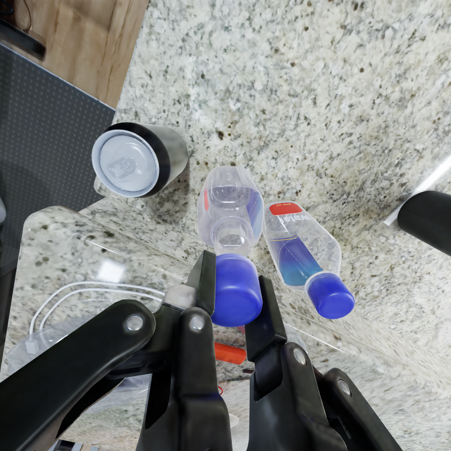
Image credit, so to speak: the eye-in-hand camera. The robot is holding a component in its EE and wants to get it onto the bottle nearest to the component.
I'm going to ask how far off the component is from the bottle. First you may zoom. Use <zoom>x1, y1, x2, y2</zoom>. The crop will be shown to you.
<zoom>170, 220, 290, 340</zoom>
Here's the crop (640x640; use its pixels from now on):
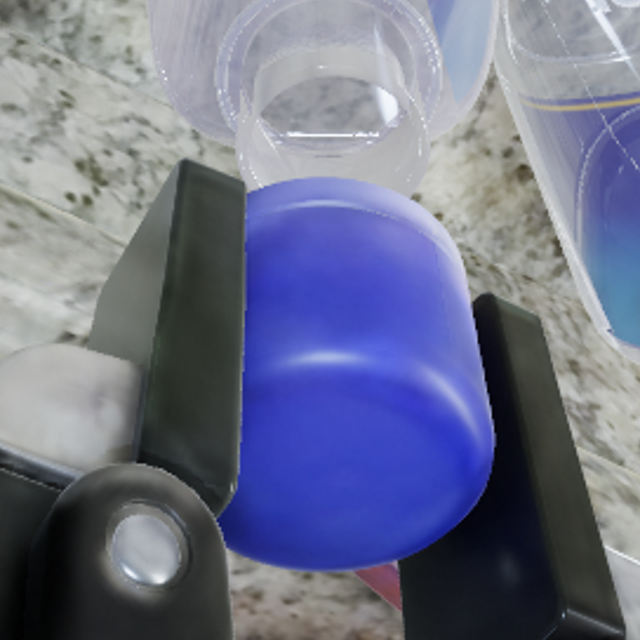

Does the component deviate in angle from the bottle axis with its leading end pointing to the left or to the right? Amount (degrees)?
0.0°

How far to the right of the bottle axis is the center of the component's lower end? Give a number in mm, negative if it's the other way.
-2.2

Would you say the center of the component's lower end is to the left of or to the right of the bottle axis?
left

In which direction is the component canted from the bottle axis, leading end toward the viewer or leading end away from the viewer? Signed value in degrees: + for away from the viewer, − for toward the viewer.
-3.9

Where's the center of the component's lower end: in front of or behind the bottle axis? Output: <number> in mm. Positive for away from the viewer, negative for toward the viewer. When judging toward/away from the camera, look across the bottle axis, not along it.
0.5
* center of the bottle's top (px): (333, 150)
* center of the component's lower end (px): (320, 291)
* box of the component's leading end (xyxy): [176, 175, 464, 393]
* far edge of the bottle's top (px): (336, 231)
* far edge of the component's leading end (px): (326, 393)
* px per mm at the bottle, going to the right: 7.7
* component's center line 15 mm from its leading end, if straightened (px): (324, 395)
